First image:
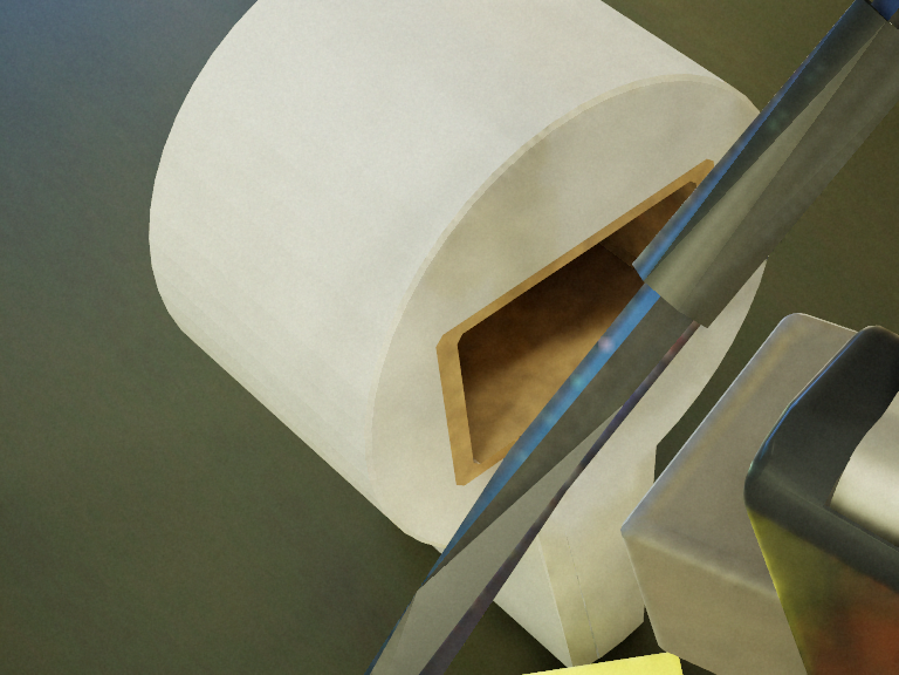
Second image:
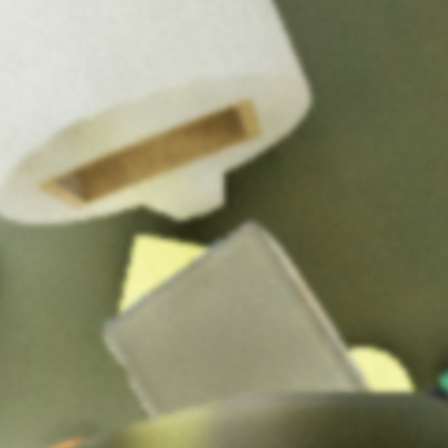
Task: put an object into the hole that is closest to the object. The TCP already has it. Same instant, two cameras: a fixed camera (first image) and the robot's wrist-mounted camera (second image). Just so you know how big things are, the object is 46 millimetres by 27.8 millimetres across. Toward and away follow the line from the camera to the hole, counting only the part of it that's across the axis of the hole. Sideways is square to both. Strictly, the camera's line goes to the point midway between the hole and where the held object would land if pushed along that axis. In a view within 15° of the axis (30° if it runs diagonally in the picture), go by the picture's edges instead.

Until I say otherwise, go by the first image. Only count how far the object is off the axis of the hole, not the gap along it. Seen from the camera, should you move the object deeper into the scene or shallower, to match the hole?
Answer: Shallower

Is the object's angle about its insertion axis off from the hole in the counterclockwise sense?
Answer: Yes.

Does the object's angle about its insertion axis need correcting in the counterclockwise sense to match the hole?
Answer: No.

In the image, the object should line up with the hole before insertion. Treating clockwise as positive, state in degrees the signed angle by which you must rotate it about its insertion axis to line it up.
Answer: +5.9°

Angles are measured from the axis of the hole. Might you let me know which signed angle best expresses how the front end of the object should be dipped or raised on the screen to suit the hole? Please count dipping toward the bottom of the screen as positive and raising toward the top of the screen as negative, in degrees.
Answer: -15.0°

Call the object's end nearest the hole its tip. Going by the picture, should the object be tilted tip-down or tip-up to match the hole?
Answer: tip-up

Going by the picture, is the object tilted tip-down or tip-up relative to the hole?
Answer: tip-down

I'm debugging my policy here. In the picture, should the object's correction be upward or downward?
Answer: Upward
